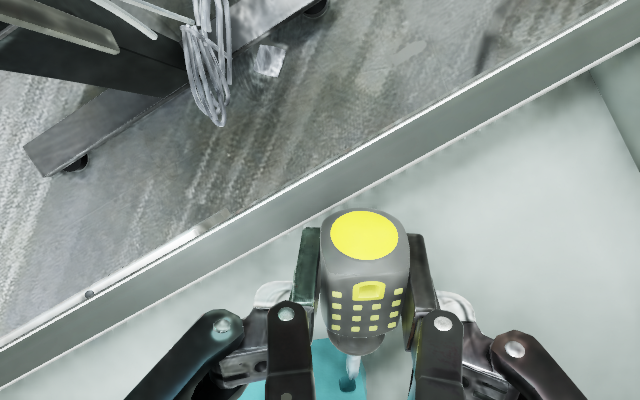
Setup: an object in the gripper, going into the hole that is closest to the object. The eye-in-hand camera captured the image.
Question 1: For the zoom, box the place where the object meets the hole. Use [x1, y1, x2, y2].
[300, 300, 400, 400]
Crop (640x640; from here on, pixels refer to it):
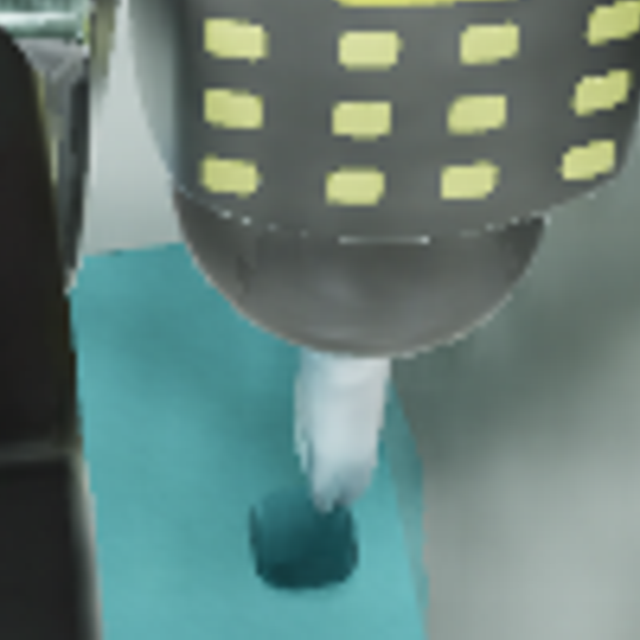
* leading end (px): (331,497)
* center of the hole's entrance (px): (303,538)
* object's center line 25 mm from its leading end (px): (347,318)
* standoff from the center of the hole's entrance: 2 mm
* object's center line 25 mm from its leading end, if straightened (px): (327,312)
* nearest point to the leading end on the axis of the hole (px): (302,525)
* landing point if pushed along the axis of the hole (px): (331,509)
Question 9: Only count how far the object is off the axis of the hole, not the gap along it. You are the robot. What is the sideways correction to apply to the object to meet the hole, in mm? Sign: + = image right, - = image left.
-2 mm
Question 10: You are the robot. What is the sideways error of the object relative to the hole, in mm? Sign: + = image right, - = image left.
+2 mm
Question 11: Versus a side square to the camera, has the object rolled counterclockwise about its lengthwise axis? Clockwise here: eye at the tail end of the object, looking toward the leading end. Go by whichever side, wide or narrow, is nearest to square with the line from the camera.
yes
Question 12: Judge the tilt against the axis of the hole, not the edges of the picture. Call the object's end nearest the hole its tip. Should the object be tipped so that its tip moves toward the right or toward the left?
Its tip should move toward the right.
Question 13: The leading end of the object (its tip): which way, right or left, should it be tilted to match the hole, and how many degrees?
Right, 3°
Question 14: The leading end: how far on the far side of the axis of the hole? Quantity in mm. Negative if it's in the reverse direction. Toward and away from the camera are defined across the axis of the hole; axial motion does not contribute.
2
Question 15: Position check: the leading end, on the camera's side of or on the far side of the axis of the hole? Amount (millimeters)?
2 mm to the far side
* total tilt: 3°
